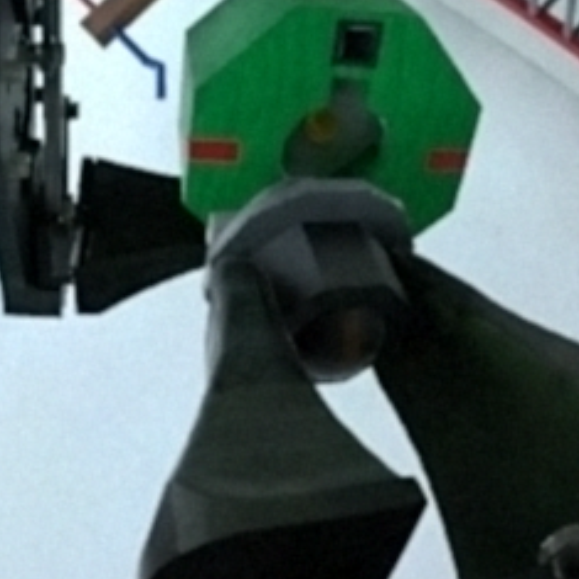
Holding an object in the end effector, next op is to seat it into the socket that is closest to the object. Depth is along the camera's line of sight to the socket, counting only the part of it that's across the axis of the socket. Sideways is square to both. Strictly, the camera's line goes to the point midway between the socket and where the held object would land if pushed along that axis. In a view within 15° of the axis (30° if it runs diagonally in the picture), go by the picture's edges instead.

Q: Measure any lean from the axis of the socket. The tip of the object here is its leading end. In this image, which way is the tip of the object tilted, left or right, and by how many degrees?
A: Left, 2 degrees

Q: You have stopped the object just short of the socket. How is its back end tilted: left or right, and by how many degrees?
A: Right, 2°

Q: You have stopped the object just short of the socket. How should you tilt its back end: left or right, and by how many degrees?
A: Left, 2°

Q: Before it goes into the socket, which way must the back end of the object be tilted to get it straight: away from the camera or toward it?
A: The back end must be tilted 8° toward the camera.

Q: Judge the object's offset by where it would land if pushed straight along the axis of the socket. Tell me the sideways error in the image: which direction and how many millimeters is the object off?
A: Left, 14 mm

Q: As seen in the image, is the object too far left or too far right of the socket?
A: Too far left

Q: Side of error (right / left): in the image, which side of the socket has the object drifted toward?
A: Left
